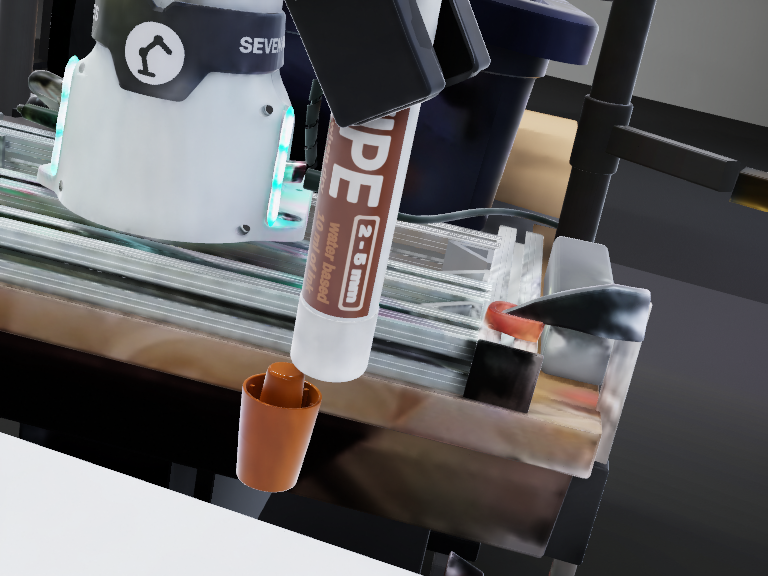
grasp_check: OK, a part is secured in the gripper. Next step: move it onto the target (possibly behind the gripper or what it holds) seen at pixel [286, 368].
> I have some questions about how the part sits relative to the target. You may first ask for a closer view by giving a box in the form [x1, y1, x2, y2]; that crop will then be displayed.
[210, 220, 420, 430]
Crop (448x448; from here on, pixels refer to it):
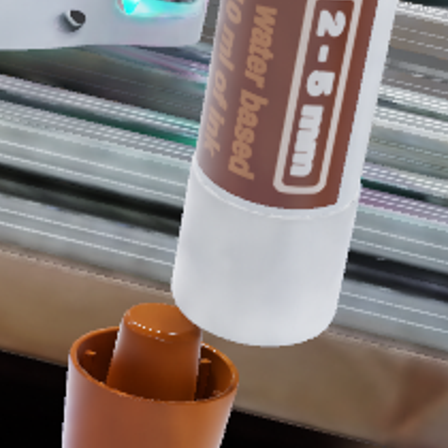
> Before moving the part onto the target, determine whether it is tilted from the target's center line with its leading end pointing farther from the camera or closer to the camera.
Farther
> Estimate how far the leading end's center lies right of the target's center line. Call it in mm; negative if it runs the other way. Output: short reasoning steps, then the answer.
Leading end at [253, 298], target at [164, 317]
Gap along the axis ≈ 4.4 mm
Pushed straight on, it lands at [246, 334]
Its miss has a component of 84.0 px right
Scale that way ≈ 9.24 px/mm
Offset = 84.0 / 9.24 = 9.1 mm
Answer: 9.1
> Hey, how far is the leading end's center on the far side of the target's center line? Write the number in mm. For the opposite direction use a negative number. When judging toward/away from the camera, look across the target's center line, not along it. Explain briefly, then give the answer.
Leading end at [253, 298], target at [164, 317]
Gap along the axis ≈ 4.4 mm
Pushed straight on, it lands at [246, 334]
Its miss has a component of 1.6 px closer to the camera
Scale that way ≈ 3.8 px/mm
Offset = 1.6 / 3.8 = 0.4 mm
Answer: -0.4
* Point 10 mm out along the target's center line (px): [179, 233]
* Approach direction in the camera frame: [-0.20, 0.93, 0.32]
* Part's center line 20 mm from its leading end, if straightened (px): [287, 125]
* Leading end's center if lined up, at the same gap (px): [170, 280]
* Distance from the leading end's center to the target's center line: 9.1 mm
